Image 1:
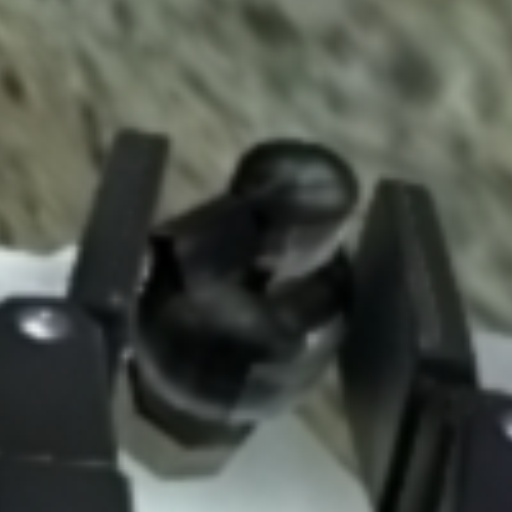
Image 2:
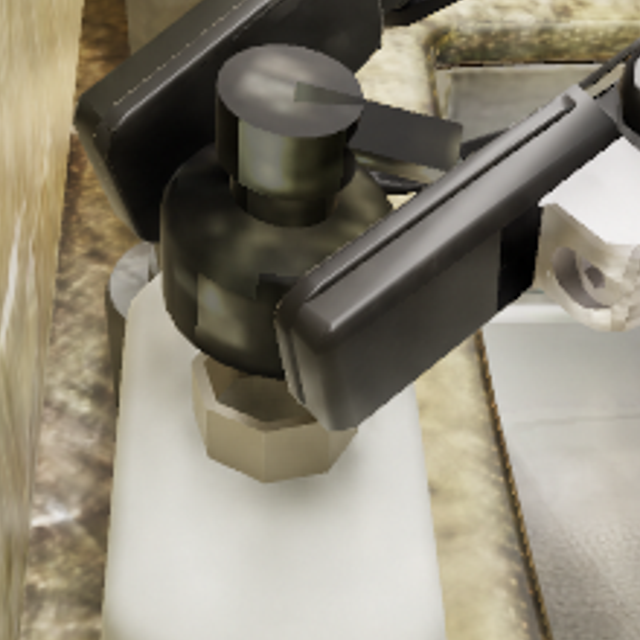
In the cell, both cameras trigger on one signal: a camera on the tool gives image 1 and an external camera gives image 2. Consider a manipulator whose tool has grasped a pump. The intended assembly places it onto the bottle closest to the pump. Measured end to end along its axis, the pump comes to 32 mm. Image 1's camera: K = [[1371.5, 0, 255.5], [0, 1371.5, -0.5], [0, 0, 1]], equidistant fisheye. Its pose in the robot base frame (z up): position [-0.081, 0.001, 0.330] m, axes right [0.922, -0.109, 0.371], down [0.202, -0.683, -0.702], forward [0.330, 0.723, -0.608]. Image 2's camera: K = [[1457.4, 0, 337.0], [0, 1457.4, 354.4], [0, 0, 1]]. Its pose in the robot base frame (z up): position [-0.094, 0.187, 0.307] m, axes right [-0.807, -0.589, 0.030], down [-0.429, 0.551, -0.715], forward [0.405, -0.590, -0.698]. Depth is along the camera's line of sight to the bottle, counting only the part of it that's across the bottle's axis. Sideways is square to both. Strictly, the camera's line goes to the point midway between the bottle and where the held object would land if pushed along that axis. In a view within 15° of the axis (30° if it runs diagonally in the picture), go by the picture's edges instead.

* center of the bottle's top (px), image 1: (196, 385)
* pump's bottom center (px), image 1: (228, 345)
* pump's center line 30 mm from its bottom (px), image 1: (297, 182)
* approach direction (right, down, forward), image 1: [-0.37, 0.70, 0.61]
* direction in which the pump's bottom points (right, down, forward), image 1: [-0.26, 0.76, 0.59]
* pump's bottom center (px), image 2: (275, 299)
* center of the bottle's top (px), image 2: (275, 370)
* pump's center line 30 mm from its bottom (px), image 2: (290, 93)
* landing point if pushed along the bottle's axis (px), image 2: (275, 367)
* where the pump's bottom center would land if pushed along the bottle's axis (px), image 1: (199, 388)

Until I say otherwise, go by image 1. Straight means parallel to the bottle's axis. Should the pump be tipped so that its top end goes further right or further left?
right

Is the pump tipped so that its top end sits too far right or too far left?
left

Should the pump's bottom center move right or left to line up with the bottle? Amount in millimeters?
left, 0.5 mm

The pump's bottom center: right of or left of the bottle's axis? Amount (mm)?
right, 0.5 mm
